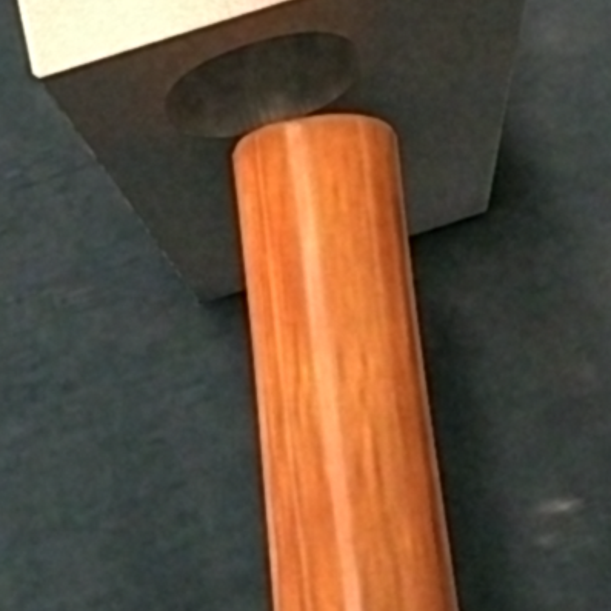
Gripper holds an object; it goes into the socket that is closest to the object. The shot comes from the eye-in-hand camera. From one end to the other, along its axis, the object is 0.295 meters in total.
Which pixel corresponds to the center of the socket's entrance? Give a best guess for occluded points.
x=264, y=88
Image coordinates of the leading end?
x=313, y=139
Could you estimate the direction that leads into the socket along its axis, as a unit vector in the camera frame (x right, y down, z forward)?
[-0.30, -0.87, 0.39]
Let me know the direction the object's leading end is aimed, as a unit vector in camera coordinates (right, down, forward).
[-0.12, -0.94, 0.33]
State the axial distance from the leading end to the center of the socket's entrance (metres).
0.0066 m
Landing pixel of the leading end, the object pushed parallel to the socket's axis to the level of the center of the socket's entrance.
x=302, y=108
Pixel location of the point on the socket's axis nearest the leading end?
x=275, y=120
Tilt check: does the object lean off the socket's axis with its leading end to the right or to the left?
right
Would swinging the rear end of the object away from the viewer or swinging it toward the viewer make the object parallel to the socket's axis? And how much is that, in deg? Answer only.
toward, 3 degrees
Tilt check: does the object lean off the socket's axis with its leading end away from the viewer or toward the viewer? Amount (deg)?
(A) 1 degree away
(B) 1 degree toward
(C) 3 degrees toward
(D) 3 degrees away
C
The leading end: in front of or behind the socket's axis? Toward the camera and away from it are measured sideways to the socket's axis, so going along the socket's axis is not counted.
behind
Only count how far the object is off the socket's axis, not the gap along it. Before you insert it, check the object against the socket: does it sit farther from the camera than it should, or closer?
Farther
